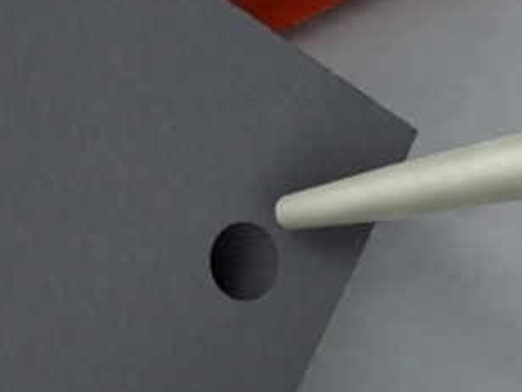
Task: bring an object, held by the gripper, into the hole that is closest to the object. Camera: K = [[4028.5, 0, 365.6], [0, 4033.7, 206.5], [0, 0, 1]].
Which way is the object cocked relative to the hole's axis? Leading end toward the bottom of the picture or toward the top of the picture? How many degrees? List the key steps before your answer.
Leading end at (286,213)
20 mm back along its center line: (434,181)
If it were straight, that would be at (416,200)
The difference has a component of 17.3 px toward the top of the picture
At about 12.93 px/mm, that's 17.3 / 12.93 = 1.3 mm
Its tail end leans asin(1.3 / 20) = 4° that way, so its leading end points toward the bottom of the picture
Final answer: 4° down
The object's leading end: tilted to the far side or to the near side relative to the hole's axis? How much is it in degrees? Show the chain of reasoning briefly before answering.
If it were straight, the object would be seen about 30° from end-on
It's seen about 36° from end-on
Its tail end leans 36 - 30 = 6° to the far side, so its leading end points to the near side
Final answer: 6° to the near side
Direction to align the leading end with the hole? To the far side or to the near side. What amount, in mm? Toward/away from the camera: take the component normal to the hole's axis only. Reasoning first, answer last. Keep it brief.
Leading end at (286,213), hole at (244,261)
Gap along the axis ≈ 5.1 mm
Pushed straight in, it lands at (255,216)
Its miss has a component of 15.0 px to the far side
Scale that way ≈ 10.53 px/mm
Offset = 15.0 / 10.53 = 1.4 mm
Final answer: 1.4 mm to the near side
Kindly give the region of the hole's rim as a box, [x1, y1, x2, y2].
[209, 221, 278, 301]
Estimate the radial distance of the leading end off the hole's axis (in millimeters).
3.9
